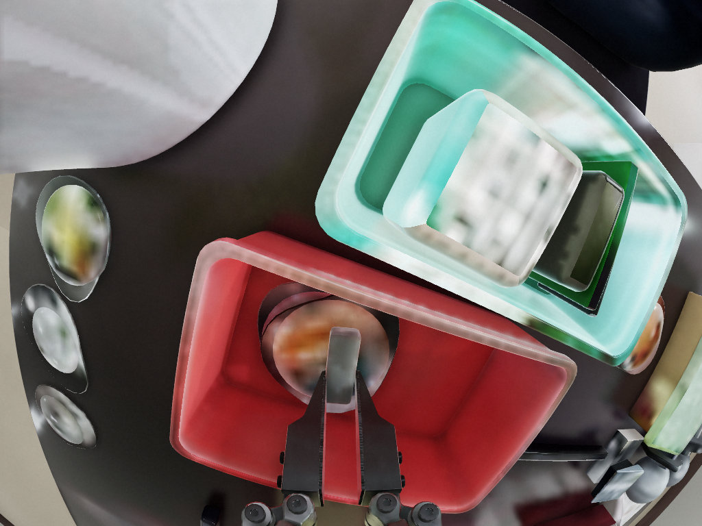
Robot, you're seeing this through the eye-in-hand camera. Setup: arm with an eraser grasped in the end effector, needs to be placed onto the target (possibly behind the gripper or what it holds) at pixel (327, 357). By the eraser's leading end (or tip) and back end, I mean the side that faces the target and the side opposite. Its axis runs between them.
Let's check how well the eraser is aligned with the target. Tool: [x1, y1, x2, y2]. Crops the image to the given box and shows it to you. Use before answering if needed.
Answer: [270, 240, 450, 420]
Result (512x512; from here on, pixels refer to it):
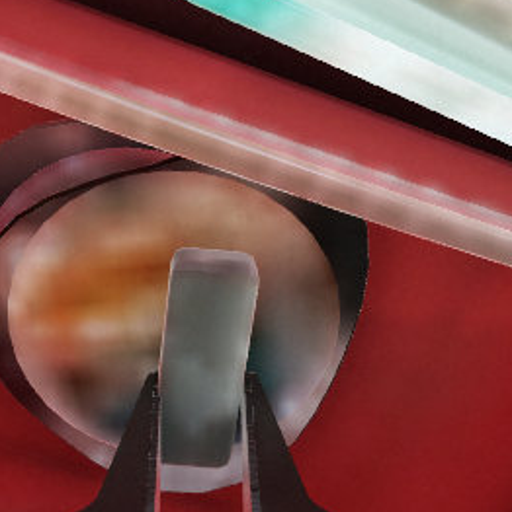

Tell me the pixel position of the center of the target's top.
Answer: x=163, y=335

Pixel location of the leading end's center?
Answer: x=201, y=348

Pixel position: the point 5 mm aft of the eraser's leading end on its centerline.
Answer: x=202, y=364

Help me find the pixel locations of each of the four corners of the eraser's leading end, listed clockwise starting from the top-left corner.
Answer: x=174, y=241, x=255, y=249, x=225, y=441, x=152, y=435

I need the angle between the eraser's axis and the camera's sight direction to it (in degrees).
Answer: 30°

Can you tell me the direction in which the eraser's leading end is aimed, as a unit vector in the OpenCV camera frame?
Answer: [-0.05, -0.22, 0.98]

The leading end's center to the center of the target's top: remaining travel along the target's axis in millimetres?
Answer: 5.1 mm

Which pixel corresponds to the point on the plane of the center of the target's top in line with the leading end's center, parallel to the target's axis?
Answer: x=200, y=332

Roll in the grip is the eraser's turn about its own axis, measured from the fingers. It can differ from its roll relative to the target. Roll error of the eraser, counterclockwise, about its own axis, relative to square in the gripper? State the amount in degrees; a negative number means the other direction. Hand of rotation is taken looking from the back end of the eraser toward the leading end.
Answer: -6

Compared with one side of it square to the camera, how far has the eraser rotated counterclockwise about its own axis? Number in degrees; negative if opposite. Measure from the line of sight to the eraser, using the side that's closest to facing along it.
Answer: -9

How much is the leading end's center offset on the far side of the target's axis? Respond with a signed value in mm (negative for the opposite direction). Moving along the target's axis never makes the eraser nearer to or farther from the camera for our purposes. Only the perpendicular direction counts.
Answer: -0.6

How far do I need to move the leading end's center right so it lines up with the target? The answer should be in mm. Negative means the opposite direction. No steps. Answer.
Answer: -6.0

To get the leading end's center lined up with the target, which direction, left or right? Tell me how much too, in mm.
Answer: left, 6.0 mm

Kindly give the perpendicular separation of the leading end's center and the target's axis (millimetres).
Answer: 6.0 mm
